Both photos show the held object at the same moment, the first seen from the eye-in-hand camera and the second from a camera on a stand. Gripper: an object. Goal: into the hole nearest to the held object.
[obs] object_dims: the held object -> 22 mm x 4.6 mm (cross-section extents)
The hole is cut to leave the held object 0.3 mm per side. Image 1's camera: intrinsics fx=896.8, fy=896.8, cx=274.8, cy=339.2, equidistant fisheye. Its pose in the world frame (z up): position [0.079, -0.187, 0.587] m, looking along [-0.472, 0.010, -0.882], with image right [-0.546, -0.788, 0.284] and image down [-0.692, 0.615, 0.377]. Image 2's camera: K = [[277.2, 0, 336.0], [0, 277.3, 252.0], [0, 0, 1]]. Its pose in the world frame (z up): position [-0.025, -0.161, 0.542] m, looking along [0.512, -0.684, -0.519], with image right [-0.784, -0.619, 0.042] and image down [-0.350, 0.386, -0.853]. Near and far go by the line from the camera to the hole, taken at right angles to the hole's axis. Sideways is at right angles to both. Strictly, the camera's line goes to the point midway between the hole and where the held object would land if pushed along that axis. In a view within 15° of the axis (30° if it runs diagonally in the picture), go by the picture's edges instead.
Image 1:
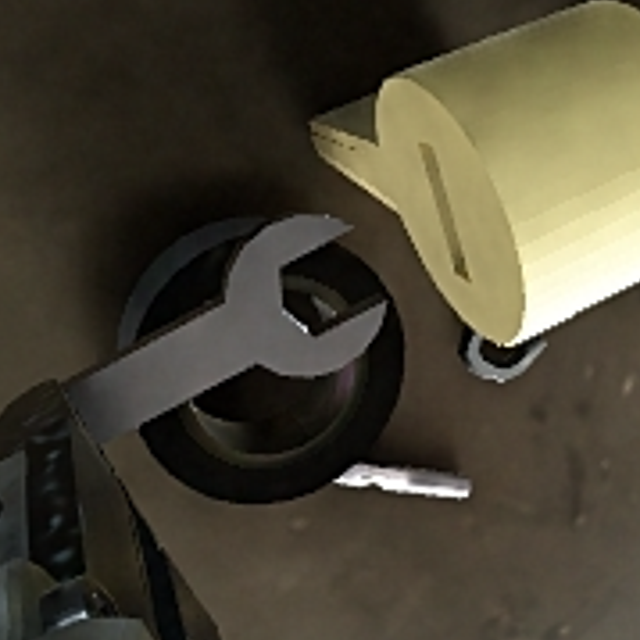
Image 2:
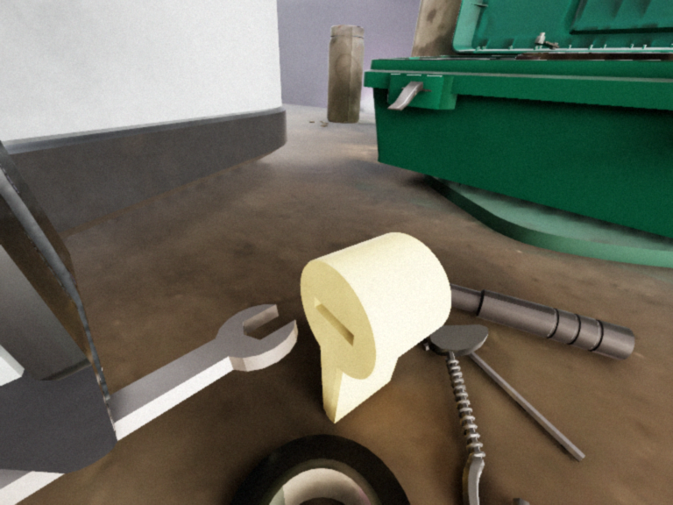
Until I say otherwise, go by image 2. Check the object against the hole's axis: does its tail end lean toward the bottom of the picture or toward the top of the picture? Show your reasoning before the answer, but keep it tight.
Leading end at x=286, y=317
50 mm back along its center line: x=77, y=437
If it were straight, that would be at x=72, y=415
The difference has a component of 22.6 px toward the bottom of the picture
At about 5.01 px/mm, that's 22.6 / 5.01 = 4.5 mm
Its tail end leans asin(4.5 / 50) = 5° that way, so its leading end points toward the top of the picture
So: down

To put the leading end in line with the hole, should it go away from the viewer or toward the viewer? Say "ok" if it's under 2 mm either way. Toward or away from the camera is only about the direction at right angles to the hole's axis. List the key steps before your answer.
Image 2: leading end at x=286, y=317, hole at x=332, y=319
Image 1: leading end at x=366, y=261, hole at x=445, y=213
Let g be the gap along the axis, d the offset away from image 2's camera, and s the offset downward in image 2
s ≈ -7.1 mm
In image 2 it looks 12.1 mm out along the axis: 0.9 g + 0.44 d + 0.02 s = 12.1
In image 1 it looks 1.5 mm across the axis (down is positive): -0.91 d + 0.42 s = 1.5
Solving: g = 16.0 mm, d = -4.9 mm
So: away

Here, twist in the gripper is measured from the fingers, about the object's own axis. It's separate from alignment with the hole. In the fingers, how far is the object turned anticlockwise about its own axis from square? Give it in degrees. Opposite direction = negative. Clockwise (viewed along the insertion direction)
10

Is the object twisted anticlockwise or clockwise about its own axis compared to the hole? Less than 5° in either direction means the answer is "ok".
anticlockwise

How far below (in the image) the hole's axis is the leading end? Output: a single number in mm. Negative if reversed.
-7.1

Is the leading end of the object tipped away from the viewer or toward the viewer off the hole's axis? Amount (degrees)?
1° away
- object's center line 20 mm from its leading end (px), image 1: x=235, y=330
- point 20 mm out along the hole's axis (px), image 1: x=325, y=267
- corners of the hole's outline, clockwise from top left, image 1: x=417, y=140, x=432, y=146, x=471, y=284, x=455, y=273
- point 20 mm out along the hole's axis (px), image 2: x=279, y=346
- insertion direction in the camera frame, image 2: [0.80, -0.28, 0.53]
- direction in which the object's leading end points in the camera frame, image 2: [0.75, -0.36, 0.56]
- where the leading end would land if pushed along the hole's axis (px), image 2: x=329, y=297
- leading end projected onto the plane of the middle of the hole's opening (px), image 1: x=468, y=214

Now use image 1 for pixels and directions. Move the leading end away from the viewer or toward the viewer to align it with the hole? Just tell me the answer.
away

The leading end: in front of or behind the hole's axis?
in front
